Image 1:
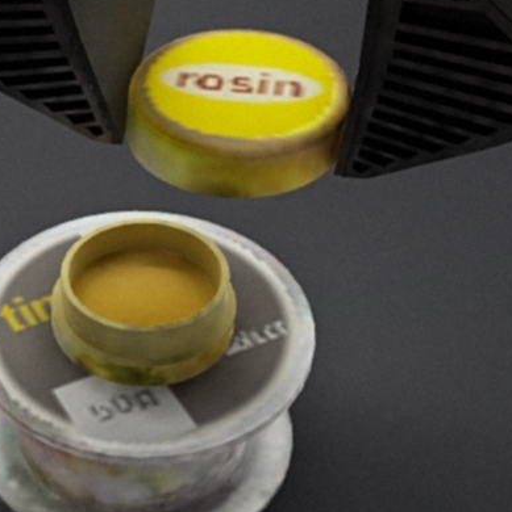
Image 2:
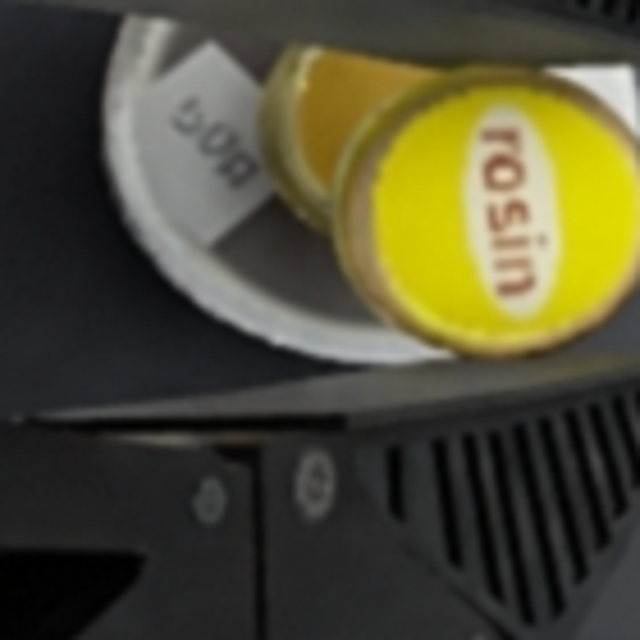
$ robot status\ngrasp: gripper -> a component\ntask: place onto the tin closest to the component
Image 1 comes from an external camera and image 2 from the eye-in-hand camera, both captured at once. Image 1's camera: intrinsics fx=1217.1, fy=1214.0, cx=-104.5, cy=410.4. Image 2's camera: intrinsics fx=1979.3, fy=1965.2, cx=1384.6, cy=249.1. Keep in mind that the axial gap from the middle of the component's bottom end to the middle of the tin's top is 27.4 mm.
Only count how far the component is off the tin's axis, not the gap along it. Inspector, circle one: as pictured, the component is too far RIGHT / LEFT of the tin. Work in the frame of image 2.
Right
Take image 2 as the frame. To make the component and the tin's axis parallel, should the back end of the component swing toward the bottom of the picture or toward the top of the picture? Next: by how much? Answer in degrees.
1 deg up
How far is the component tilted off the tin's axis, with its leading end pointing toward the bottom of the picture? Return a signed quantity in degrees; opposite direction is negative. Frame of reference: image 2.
-1
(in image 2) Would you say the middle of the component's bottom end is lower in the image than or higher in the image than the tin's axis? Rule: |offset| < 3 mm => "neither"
Lower
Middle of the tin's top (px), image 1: (144, 272)
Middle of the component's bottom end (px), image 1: (233, 131)
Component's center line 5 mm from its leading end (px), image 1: (236, 102)
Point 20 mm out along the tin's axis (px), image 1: (149, 173)
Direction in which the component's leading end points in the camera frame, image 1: [0.10, 0.66, 0.74]
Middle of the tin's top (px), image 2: (417, 123)
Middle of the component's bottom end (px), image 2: (493, 213)
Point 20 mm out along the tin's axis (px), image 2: (449, 111)
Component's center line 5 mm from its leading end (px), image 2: (503, 212)
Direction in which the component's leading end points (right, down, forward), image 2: [-0.58, 0.00, 0.81]
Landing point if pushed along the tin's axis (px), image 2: (445, 219)
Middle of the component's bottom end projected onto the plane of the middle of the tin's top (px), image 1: (216, 272)
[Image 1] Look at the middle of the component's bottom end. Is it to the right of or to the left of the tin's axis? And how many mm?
11.3 mm right
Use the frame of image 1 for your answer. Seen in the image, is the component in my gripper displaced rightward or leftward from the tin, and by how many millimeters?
Rightward, 11.3 mm
